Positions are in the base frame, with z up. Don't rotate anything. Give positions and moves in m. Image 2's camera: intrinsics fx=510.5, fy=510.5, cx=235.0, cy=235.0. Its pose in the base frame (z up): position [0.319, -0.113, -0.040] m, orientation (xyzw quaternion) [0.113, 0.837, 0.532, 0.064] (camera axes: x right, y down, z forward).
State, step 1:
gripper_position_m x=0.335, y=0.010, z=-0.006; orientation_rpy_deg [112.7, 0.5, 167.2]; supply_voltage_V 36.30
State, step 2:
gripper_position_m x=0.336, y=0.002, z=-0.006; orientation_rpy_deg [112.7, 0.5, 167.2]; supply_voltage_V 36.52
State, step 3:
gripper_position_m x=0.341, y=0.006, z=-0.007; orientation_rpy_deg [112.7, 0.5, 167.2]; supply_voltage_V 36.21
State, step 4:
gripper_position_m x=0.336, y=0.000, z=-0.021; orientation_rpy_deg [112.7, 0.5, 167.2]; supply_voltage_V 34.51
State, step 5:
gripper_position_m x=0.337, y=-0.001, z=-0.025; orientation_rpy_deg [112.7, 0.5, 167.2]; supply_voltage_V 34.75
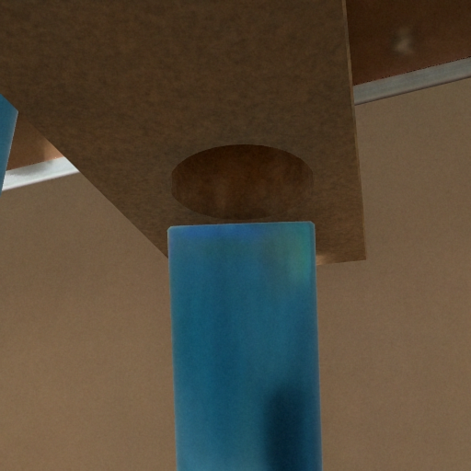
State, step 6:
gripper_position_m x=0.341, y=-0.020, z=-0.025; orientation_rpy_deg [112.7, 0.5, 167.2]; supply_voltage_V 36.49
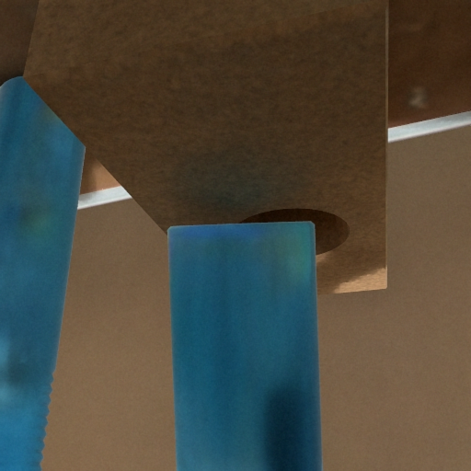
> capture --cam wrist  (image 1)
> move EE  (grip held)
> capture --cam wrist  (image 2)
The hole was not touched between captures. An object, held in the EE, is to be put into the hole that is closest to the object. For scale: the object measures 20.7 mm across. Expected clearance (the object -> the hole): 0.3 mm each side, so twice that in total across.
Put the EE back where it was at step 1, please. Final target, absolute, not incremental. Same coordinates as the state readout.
x=0.335, y=0.010, z=-0.006
